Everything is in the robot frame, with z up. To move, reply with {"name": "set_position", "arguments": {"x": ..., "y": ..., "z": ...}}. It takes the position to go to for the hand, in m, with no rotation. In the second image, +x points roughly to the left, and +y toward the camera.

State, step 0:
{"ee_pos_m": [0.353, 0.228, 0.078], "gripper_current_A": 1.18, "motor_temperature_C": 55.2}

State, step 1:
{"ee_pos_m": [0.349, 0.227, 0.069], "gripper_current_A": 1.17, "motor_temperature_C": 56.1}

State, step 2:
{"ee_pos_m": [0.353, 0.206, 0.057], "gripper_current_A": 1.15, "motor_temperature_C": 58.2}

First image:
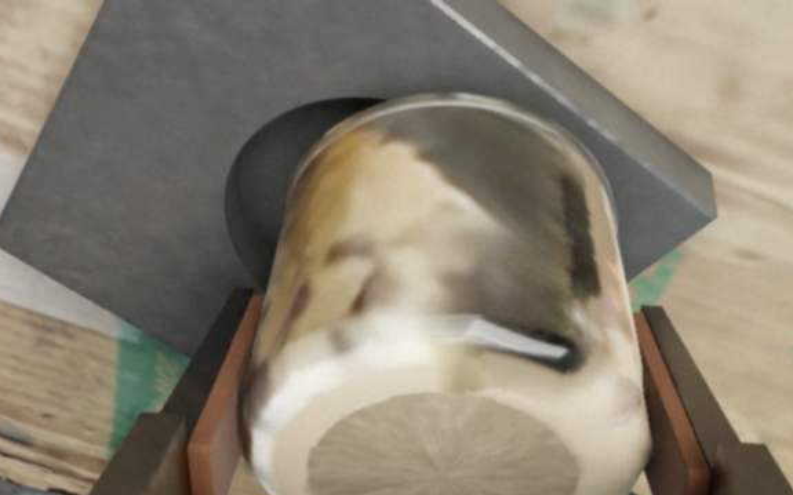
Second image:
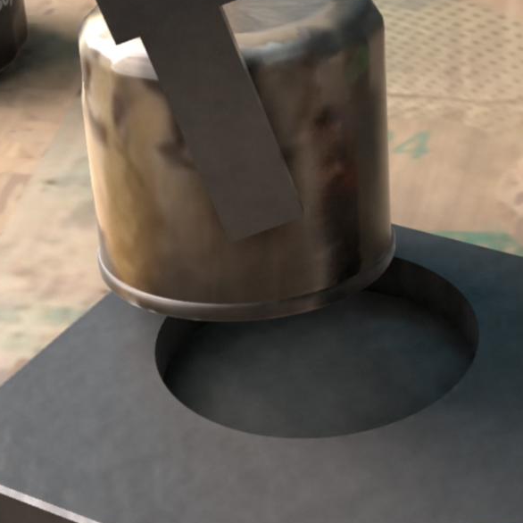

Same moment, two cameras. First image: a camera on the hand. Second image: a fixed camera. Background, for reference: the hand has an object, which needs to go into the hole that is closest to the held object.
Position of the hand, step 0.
[0.353, 0.228, 0.078]
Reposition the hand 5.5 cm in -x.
{"name": "set_position", "arguments": {"x": 0.298, "y": 0.206, "z": 0.057}}
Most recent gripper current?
1.15 A
